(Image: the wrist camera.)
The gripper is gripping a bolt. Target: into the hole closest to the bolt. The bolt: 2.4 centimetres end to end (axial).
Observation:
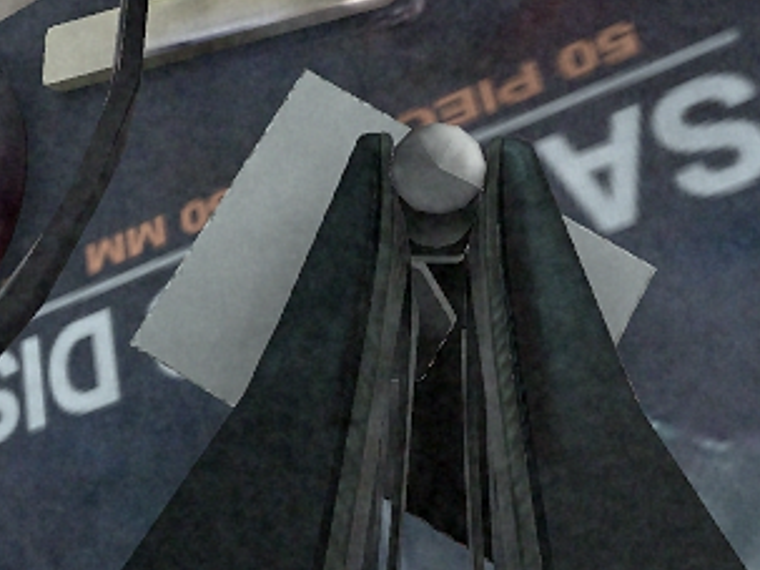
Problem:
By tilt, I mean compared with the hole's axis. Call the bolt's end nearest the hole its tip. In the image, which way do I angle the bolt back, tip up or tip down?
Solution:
Tip up

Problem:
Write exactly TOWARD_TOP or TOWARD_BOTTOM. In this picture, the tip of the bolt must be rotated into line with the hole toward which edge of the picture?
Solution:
TOWARD_TOP

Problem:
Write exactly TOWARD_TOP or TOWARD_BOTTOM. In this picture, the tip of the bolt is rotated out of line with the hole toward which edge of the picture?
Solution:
TOWARD_BOTTOM

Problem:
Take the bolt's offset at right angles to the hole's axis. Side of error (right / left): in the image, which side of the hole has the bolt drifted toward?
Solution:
Right

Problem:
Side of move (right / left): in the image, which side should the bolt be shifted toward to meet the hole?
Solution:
Left

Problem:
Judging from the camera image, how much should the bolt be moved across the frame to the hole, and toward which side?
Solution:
6.1 mm toward the left

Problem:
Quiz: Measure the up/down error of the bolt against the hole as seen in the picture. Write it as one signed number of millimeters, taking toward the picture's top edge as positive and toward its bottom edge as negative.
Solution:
+11.1 mm

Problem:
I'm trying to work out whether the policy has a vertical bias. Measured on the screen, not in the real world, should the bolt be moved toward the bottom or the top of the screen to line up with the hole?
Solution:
Bottom
